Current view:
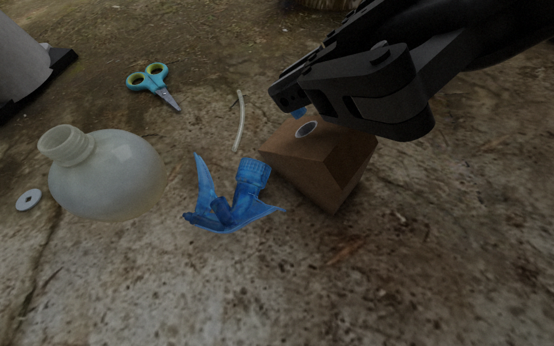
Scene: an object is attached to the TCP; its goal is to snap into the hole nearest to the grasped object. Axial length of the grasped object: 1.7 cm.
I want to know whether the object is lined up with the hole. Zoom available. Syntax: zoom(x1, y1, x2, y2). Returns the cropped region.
zoom(250, 60, 350, 160)
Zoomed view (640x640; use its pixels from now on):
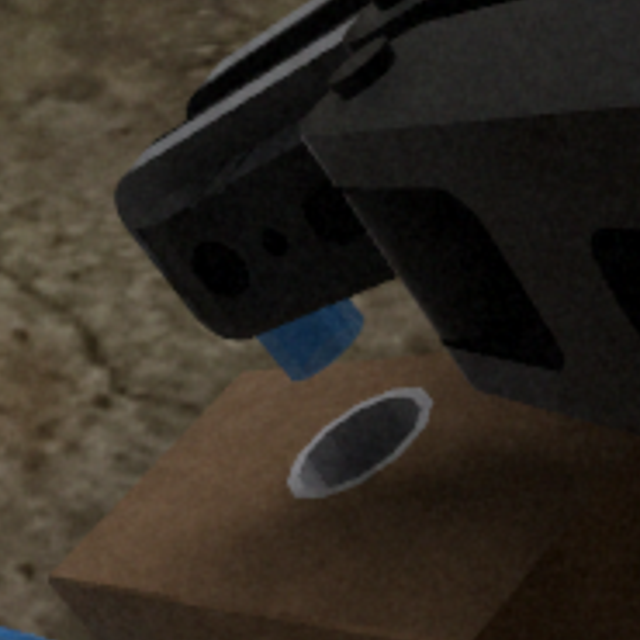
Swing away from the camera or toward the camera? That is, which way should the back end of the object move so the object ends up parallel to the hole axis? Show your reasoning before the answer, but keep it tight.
Leading end at (328, 350)
10 mm back along its center line: (276, 285)
If it were straight, that would be at (284, 281)
The difference has a component of 2.1 px away from the camera
At about 2.58 px/mm, that's 2.1 / 2.58 = 0.8 mm
Its back end leans asin(0.8 / 10) = 5° that way, so its leading end points toward the camera
Answer: toward
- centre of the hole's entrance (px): (358, 442)
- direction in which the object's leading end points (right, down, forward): [0.66, 0.65, 0.38]
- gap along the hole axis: 12.0 mm
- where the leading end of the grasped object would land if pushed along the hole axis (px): (378, 427)
